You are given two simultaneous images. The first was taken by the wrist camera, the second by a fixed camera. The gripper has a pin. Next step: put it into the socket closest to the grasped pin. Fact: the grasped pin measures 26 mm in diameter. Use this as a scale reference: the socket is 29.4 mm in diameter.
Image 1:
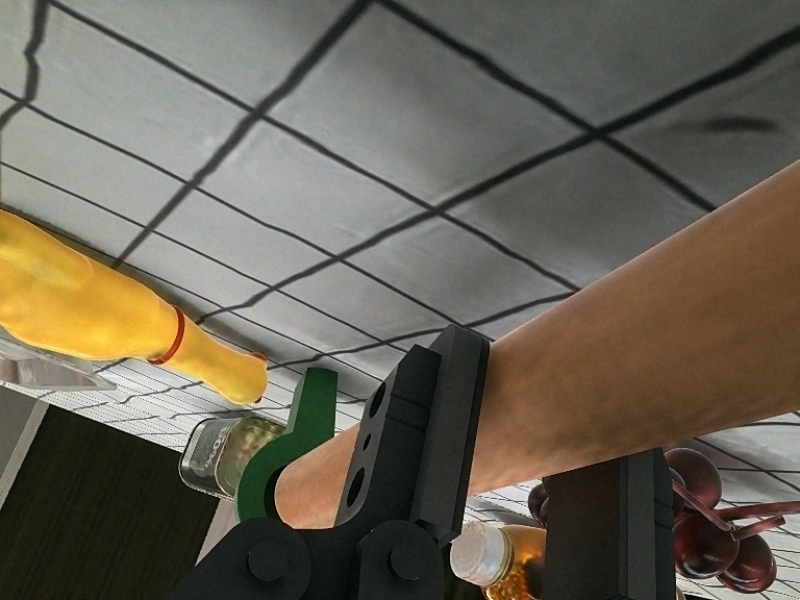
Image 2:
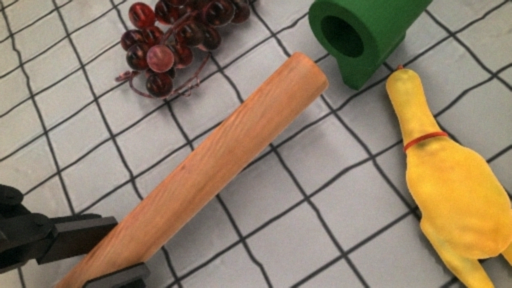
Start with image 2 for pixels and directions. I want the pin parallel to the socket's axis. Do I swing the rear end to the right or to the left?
right

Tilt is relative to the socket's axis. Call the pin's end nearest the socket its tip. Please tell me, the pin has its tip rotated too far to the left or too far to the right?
Too far to the right.

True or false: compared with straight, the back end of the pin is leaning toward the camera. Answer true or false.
false

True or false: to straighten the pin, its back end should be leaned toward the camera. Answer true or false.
true
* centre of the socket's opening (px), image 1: (305, 498)
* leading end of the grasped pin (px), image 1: (312, 495)
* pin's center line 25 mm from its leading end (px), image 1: (333, 487)
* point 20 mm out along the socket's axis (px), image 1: (311, 496)
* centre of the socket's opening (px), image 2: (341, 37)
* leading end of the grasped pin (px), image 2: (312, 68)
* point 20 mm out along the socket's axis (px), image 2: (317, 62)
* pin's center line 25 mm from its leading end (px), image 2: (279, 101)
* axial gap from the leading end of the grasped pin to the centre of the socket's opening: 25 mm
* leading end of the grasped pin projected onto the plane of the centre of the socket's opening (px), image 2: (341, 37)
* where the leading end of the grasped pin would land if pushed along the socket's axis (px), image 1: (304, 498)
